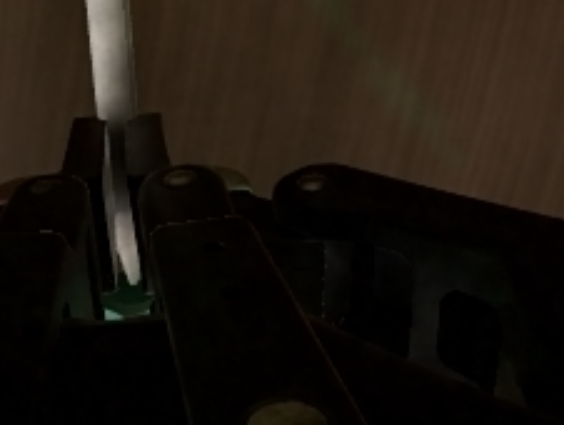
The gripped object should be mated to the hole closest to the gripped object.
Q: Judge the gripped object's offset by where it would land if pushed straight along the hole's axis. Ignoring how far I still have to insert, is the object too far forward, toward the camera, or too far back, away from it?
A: It's too far back.
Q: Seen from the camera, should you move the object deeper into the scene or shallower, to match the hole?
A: Shallower
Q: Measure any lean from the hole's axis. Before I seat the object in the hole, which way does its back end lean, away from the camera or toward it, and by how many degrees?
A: Away from the camera, by 2 degrees.
